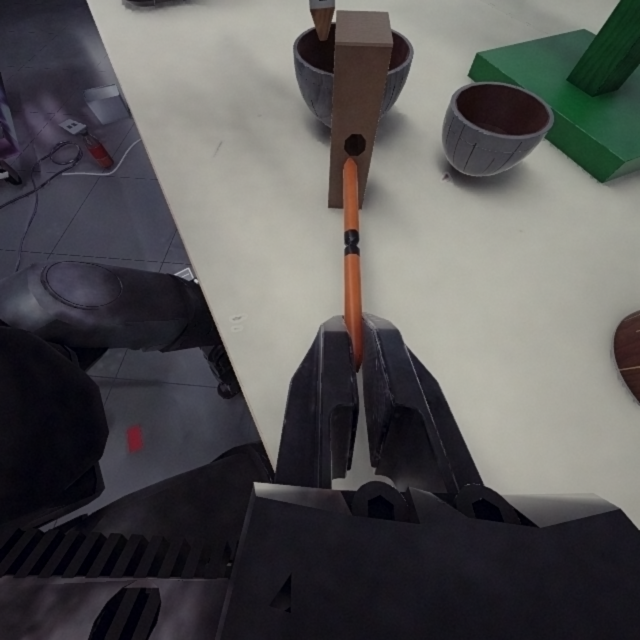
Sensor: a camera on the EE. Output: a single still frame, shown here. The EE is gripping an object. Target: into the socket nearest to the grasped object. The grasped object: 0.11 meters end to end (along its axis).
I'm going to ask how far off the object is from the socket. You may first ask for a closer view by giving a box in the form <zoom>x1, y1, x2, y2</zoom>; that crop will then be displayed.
<zoom>310, 100, 420, 210</zoom>
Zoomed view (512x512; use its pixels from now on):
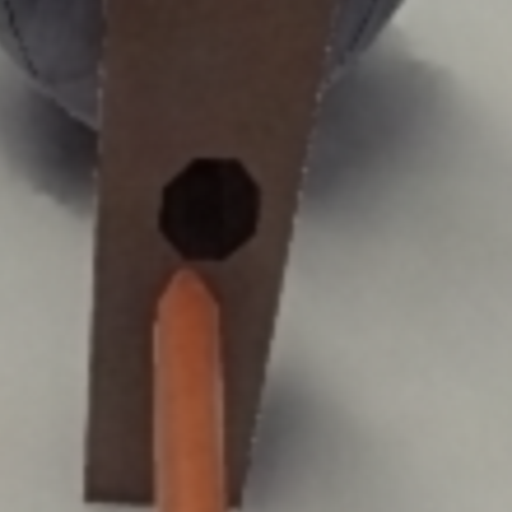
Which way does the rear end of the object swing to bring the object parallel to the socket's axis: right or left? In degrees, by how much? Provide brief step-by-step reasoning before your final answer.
Leading end at (185, 279)
30 mm back along its center line: (190, 481)
If it were straight, that would be at (187, 475)
The difference has a component of 2.6 px right
At about 10.04 px/mm, that's 2.6 / 10.04 = 0.3 mm
Its rear end leans asin(0.3 / 30) = 1° that way, so its leading end points left
Answer: left, 1 degree
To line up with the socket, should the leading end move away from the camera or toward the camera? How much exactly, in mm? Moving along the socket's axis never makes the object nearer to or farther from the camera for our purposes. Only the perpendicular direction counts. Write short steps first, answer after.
Leading end at (185, 279), socket at (210, 211)
Gap along the axis ≈ 2.6 mm
Pushed straight in, it lands at (185, 264)
Its miss has a component of 50.5 px away from the camera
Scale that way ≈ 9.09 px/mm
Offset = 50.5 / 9.09 = 5.6 mm
Answer: toward, 5.6 mm
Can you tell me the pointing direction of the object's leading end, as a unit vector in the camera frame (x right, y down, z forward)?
[0.03, -0.92, 0.40]
